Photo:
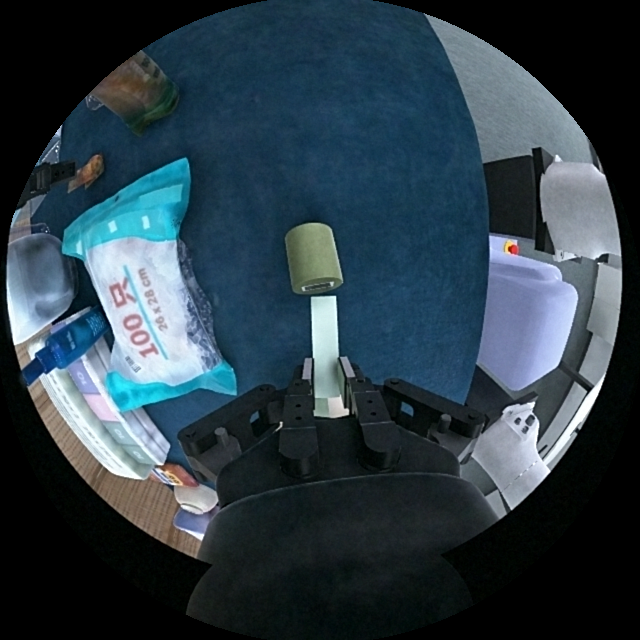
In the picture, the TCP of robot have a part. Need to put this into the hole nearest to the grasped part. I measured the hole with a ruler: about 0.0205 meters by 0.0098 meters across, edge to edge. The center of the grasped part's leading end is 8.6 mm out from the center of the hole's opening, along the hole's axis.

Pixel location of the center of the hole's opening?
(317, 286)
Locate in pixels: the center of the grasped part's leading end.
(323, 297)
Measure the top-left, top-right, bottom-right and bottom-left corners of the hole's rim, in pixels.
(304, 286), (331, 282), (330, 286), (305, 290)
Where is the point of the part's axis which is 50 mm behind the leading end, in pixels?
(325, 362)
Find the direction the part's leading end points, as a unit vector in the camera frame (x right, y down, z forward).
[-0.04, -0.99, 0.14]
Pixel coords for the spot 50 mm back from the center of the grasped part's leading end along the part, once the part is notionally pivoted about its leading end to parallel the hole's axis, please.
(334, 362)
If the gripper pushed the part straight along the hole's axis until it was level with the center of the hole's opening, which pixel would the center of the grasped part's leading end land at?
(321, 287)
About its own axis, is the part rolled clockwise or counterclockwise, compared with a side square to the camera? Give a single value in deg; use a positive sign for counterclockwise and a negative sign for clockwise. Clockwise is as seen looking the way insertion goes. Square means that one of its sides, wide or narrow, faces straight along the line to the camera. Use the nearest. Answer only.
-3
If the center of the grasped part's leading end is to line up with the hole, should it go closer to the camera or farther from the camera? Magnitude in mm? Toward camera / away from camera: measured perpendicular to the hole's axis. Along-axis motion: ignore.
Unclear from this view: somewhere between 7.0 mm closer and 5.0 mm farther. A closer look or another angle would help.
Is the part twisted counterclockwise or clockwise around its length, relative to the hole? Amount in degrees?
Clockwise, 2°
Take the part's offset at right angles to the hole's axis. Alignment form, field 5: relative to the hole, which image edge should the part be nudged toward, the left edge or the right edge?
Left edge
